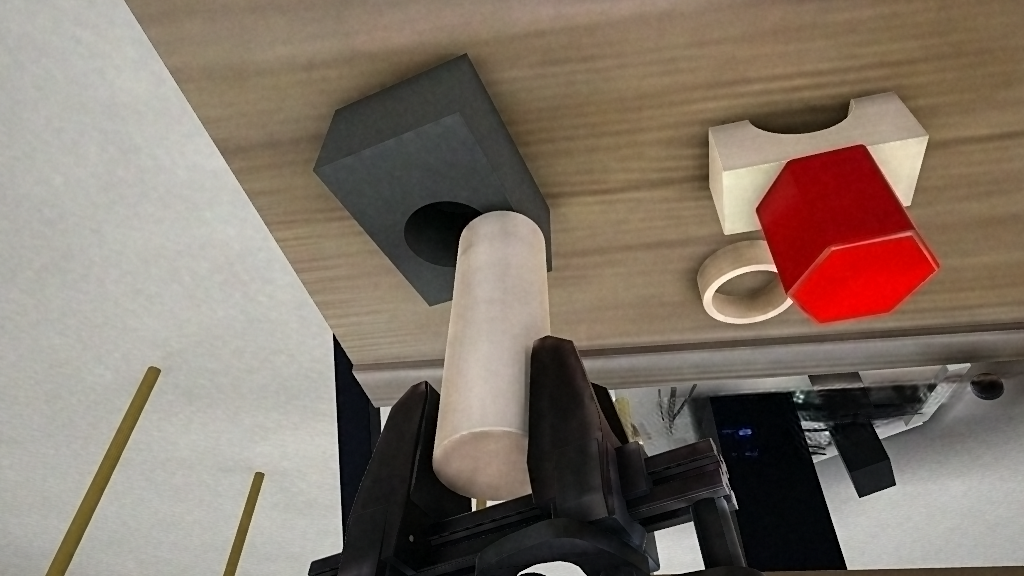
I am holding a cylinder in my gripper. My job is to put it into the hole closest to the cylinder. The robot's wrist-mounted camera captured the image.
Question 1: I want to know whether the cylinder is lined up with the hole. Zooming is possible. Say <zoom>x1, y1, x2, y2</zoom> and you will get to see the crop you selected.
<zoom>310, 146, 740, 576</zoom>
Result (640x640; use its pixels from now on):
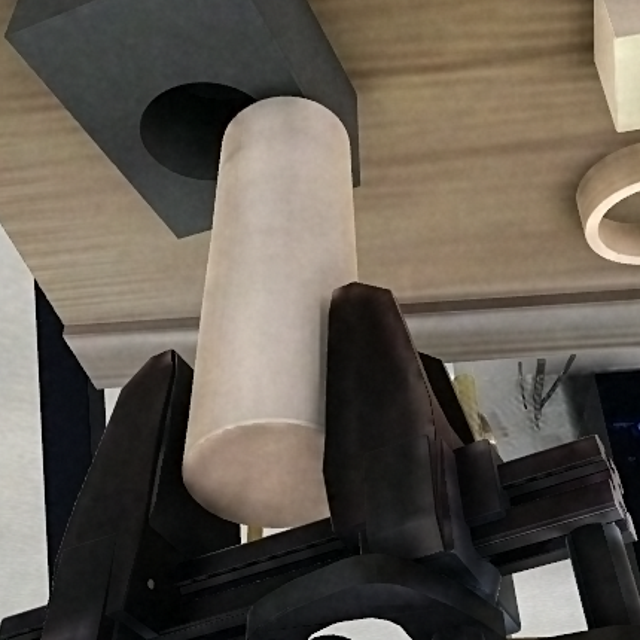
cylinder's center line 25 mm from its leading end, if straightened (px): (283, 230)
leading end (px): (286, 147)
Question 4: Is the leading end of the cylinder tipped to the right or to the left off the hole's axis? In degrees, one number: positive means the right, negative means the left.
1
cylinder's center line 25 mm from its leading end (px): (282, 217)
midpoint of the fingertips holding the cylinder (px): (281, 354)
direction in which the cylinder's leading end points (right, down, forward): [0.02, -0.64, 0.77]
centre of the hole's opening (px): (208, 134)
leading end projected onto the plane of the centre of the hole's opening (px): (286, 138)
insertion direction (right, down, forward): [0.01, -0.75, 0.66]
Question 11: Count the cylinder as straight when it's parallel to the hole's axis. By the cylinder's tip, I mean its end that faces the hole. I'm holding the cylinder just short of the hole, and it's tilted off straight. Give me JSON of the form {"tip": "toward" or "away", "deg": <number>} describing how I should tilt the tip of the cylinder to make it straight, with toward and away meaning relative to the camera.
{"tip": "toward", "deg": 8}
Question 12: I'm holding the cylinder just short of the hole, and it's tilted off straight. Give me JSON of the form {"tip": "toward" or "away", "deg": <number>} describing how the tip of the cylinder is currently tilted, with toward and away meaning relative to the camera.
{"tip": "away", "deg": 8}
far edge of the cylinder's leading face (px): (280, 197)
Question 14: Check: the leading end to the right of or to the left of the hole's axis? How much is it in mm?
18.4 mm right
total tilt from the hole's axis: 8 deg
